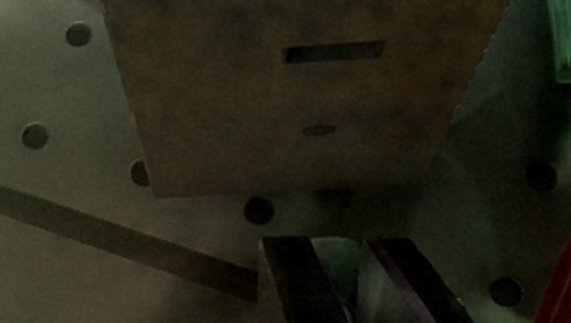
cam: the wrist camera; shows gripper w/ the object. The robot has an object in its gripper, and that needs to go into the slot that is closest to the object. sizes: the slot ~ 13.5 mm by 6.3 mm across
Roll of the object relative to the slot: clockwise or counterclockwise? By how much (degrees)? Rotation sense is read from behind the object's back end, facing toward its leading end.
12° clockwise
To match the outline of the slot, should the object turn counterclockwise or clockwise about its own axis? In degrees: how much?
12° counterclockwise
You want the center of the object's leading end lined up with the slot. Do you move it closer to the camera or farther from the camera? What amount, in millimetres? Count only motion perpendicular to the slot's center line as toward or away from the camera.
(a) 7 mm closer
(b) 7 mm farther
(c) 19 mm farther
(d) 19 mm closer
a
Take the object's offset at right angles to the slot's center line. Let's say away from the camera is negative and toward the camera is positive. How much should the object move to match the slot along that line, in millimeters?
+7 mm
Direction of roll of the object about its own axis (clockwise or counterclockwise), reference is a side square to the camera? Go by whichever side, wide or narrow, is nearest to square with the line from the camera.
Clockwise
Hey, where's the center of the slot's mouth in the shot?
(332, 52)
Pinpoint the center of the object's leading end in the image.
(323, 239)
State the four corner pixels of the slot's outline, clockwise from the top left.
(287, 47), (381, 41), (376, 57), (285, 63)
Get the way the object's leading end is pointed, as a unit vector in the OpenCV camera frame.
[-0.02, -0.97, 0.23]
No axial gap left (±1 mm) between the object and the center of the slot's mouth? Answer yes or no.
No
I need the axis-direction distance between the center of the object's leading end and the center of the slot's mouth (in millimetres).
27
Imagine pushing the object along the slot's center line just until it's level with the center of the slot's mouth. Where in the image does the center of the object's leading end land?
(309, 72)
